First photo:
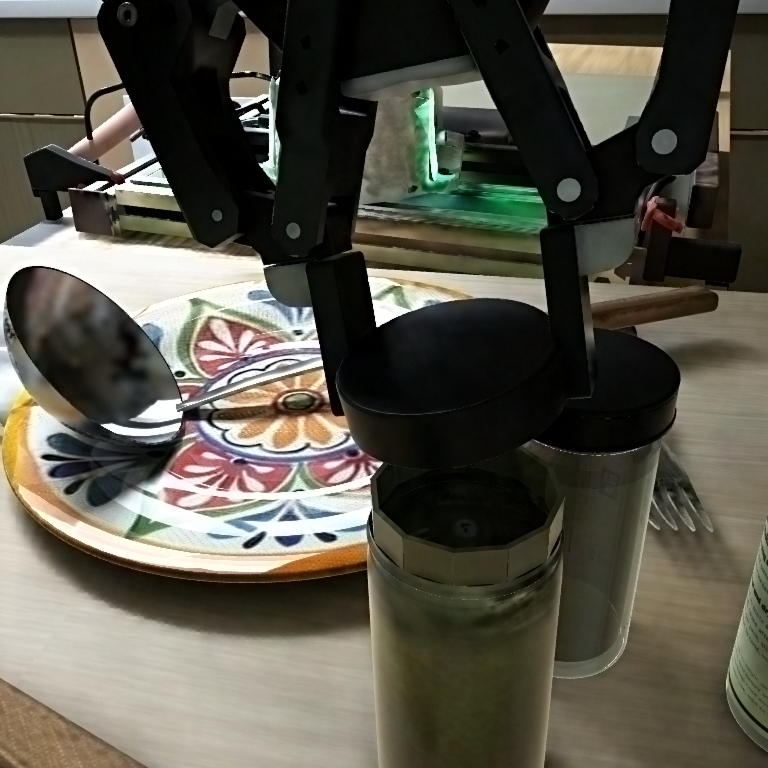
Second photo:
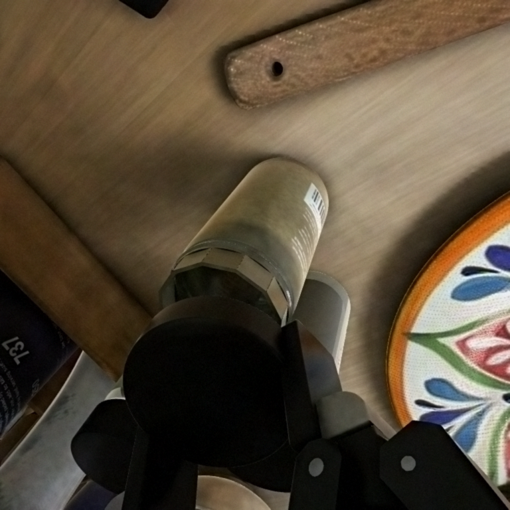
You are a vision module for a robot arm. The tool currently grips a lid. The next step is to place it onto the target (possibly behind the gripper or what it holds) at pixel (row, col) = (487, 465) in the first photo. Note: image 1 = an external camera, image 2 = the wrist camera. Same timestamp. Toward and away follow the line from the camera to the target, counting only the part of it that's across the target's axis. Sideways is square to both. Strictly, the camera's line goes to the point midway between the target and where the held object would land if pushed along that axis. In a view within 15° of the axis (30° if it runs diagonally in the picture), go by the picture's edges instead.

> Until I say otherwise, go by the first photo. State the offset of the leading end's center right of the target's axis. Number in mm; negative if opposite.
-2.3

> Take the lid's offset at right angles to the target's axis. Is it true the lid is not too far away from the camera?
No

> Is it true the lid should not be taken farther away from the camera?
Yes

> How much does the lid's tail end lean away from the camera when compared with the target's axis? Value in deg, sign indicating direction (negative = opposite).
-1

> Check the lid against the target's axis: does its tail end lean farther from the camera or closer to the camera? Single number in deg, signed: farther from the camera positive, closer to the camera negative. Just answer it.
-1
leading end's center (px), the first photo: (456, 400)
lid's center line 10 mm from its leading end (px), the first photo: (447, 362)
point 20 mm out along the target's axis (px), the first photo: (466, 414)
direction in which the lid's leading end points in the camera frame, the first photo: [0.24, 0.84, 0.49]
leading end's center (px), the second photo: (218, 370)
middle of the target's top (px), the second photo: (217, 319)
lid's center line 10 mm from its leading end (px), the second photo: (210, 391)
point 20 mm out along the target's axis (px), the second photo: (194, 359)
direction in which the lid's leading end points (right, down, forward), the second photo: [0.15, -0.35, 0.92]
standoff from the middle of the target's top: 19.1 mm
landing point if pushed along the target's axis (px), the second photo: (238, 330)
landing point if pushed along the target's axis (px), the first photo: (455, 467)

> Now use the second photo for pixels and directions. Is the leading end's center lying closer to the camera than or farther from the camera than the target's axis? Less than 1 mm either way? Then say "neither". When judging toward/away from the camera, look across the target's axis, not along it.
neither
